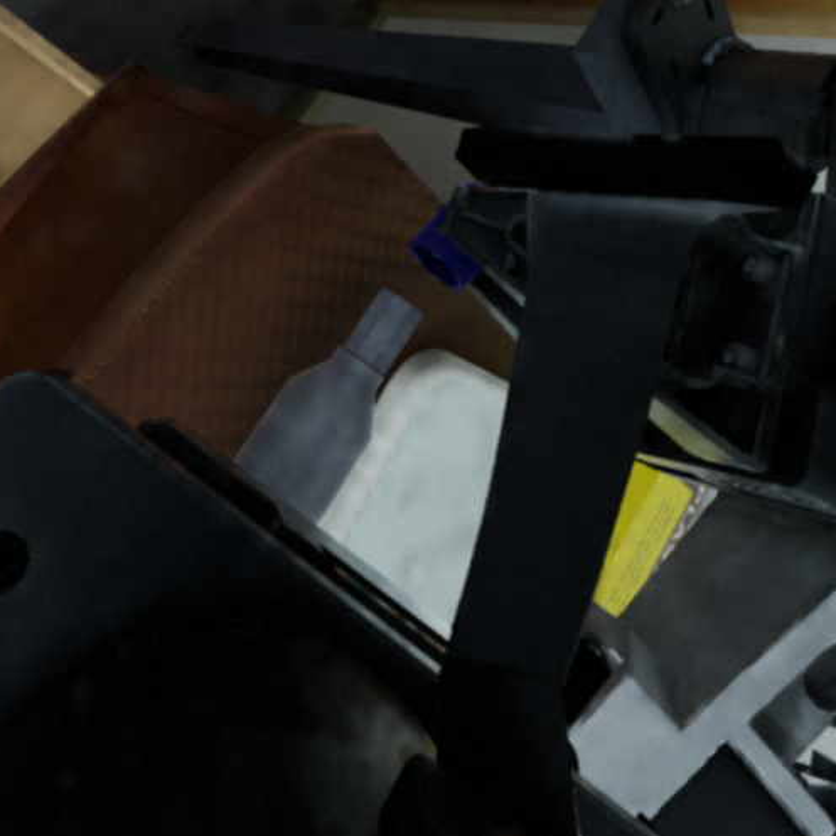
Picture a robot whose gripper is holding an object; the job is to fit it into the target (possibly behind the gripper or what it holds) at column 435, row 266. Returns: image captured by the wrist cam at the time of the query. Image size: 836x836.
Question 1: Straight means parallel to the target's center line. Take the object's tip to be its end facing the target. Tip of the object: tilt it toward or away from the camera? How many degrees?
Away, 2.8°
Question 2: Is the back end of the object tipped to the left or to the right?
right
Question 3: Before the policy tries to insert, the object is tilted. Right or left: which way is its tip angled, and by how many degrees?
Left, 9.3 degrees
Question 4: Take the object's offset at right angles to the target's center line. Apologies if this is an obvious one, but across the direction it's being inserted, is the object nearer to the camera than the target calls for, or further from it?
further
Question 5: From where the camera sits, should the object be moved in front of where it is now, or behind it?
in front
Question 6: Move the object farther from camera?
No
